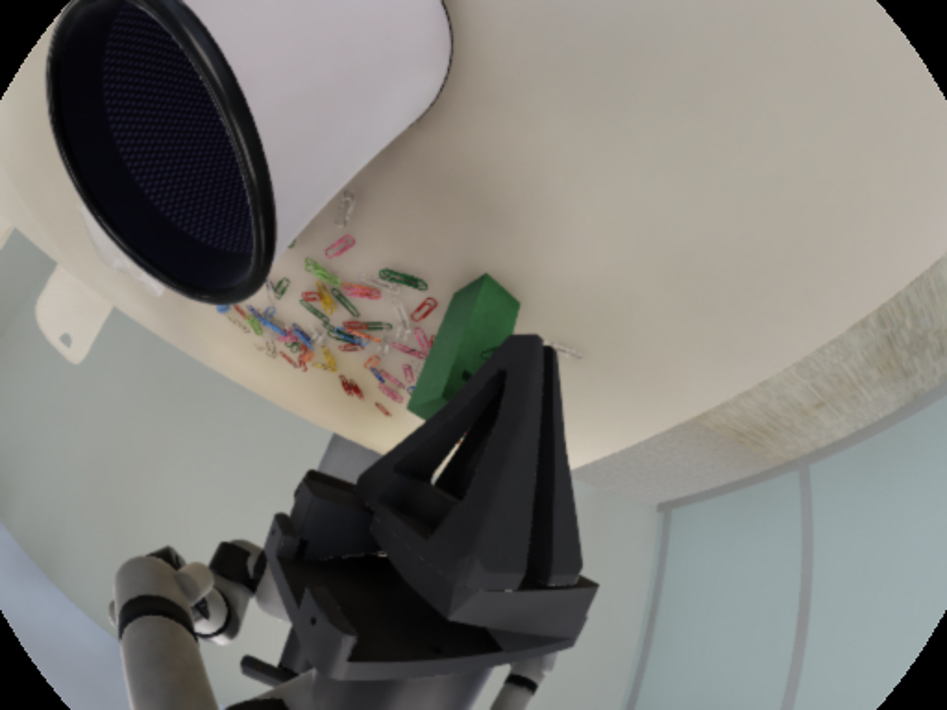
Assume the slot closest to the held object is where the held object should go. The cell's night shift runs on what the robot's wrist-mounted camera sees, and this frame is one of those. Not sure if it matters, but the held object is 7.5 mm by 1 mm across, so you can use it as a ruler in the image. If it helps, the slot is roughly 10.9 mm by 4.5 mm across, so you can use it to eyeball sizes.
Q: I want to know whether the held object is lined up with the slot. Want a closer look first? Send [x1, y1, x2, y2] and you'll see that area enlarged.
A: [380, 270, 570, 460]
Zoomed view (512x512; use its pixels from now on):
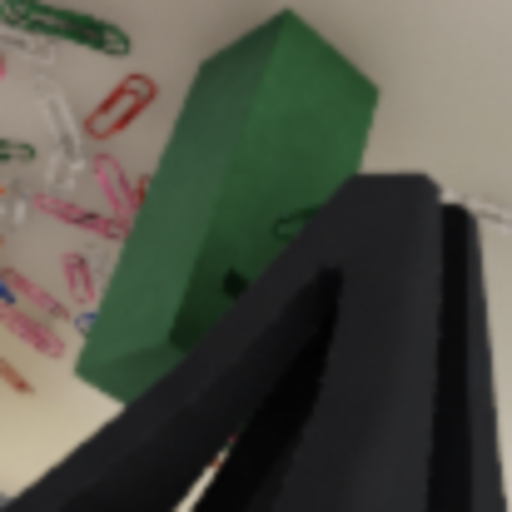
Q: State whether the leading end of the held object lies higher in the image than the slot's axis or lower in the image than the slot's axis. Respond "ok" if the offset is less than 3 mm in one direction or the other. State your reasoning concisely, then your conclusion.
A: Leading end at x=278, y=236, slot at x=250, y=296
Gap along the axis ≈ 10.8 mm
Pushed straight in, it lands at x=232, y=255
Its miss has a component of 44.6 px toward the top of the picture
Scale that way ≈ 6.45 px/mm
Offset = 44.6 / 6.45 = 6.9 mm
Answer: Higher
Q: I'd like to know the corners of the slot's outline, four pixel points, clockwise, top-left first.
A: x=228, y=266, x=278, y=302, x=271, y=325, x=220, y=290
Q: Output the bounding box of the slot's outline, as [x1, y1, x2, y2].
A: [220, 266, 278, 325]
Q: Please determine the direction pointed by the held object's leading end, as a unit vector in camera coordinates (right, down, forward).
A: [-0.70, 0.22, 0.68]
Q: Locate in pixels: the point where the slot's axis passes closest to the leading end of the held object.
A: x=296, y=279
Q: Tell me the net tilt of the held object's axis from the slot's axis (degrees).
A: 5
